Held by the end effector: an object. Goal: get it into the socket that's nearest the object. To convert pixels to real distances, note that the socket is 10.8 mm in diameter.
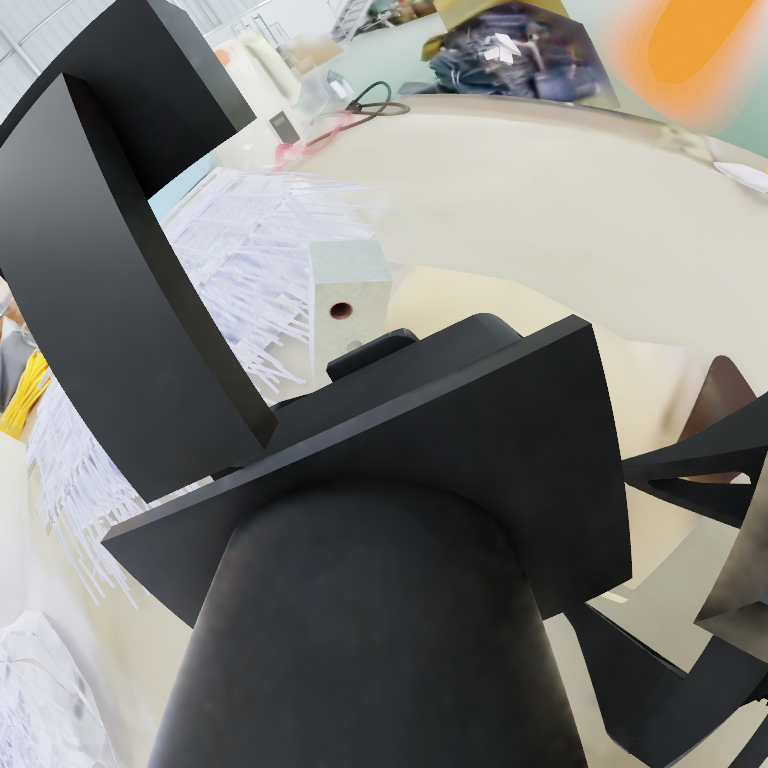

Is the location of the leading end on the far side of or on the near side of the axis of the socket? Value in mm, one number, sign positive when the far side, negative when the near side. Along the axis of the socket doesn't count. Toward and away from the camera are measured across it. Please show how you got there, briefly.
Leading end at (353, 346), socket at (341, 311)
Gap along the axis ≈ 23.5 mm
Pushed straight in, it lands at (346, 312)
Its miss has a component of 2.9 px to the far side
Scale that way ≈ 1.45 px/mm
Offset = 2.9 / 1.45 = 2.0 mm
Final answer: 2.0
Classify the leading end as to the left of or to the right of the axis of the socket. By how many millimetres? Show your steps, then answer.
Leading end at (353, 346), socket at (341, 311)
Gap along the axis ≈ 23.5 mm
Pushed straight in, it lands at (346, 312)
Its miss has a component of 5.1 px right
Scale that way ≈ 1.99 px/mm
Offset = 5.1 / 1.99 = 2.6 mm
Final answer: right, 2.6 mm
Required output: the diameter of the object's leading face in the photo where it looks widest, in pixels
17 px
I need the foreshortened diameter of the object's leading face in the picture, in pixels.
11 px
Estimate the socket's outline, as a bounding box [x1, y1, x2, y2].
[330, 302, 351, 318]
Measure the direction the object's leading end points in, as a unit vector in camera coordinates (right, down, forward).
[-0.42, -0.71, 0.57]
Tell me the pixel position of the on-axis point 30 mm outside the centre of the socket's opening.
(349, 355)
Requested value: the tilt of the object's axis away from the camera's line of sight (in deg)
48°
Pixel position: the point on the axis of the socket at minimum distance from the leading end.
(347, 344)
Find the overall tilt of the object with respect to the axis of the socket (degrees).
13°
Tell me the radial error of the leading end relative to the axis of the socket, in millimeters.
3.3 mm
